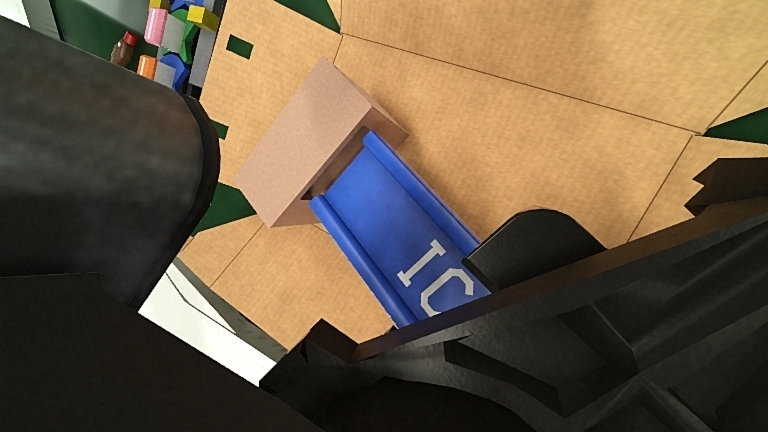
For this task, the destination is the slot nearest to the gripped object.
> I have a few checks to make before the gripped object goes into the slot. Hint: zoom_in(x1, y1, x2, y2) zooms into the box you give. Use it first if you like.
zoom_in(270, 60, 570, 360)
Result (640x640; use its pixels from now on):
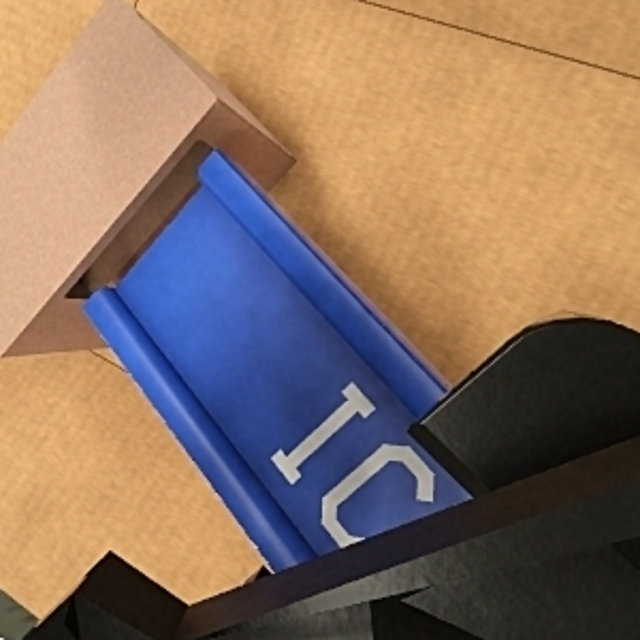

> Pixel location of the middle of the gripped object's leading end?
(159, 237)

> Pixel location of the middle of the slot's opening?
(141, 226)

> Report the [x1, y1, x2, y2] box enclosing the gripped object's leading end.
[79, 147, 240, 312]

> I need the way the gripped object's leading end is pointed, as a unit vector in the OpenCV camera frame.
[-0.60, -0.72, 0.34]

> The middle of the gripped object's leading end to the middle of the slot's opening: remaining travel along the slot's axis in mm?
7.5 mm

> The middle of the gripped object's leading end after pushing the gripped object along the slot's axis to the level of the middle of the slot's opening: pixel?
(143, 219)

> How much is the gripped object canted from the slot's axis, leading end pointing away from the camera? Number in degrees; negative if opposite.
6

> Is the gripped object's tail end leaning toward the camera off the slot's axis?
yes

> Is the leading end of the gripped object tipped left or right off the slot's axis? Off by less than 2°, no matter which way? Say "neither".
neither
